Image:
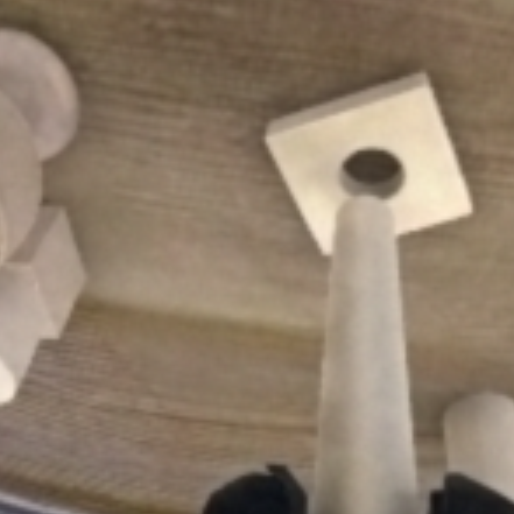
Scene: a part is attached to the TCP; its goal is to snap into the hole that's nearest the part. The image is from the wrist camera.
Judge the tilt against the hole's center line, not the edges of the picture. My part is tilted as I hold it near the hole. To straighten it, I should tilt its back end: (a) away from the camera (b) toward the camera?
a
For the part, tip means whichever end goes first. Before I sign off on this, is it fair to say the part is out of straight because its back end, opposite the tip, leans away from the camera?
No
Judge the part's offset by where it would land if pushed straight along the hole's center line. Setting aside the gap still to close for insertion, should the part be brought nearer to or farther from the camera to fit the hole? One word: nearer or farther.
nearer
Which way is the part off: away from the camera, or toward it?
away
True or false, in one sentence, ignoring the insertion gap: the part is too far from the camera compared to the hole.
True, it is too far from the camera.
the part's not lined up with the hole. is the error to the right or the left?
to the left
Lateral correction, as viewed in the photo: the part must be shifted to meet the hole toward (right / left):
Right
